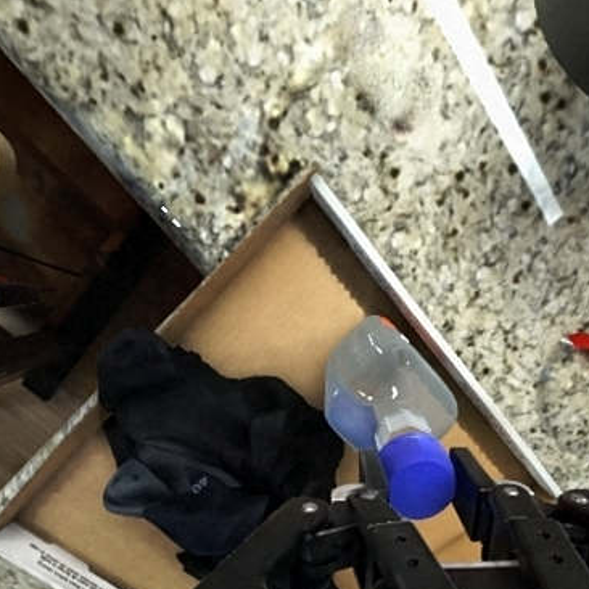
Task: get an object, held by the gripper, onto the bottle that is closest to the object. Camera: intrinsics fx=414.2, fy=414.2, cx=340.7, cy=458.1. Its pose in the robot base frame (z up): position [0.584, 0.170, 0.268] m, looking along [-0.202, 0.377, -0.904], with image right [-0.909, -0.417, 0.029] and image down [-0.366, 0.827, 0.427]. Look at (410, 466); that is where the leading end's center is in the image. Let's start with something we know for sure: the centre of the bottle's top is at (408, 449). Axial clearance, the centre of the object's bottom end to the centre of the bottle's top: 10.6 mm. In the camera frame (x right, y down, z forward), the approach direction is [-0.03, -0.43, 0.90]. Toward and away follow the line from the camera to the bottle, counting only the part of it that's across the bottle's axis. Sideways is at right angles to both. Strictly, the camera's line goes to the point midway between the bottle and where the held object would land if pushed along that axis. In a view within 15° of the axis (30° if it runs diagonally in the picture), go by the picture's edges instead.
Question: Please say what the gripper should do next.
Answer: Move the object 1.8 mm to the right and 2.6 mm nearer to the camera. Then guide it straight on.
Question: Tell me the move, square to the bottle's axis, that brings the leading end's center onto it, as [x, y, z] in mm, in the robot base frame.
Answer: [0.7, -3.0, 0.0]
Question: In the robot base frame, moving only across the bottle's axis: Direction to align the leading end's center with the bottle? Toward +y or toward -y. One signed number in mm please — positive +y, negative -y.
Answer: -3.0
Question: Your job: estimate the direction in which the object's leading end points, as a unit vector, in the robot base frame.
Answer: [0.00, 0.03, -1.00]
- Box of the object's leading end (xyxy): [373, 432, 447, 499]
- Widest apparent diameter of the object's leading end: 76 px
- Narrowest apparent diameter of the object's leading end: 66 px
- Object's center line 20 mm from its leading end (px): (420, 489)
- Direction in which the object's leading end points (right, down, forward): [-0.04, -0.40, 0.91]
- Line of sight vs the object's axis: 27°
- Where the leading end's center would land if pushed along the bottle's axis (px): (406, 456)
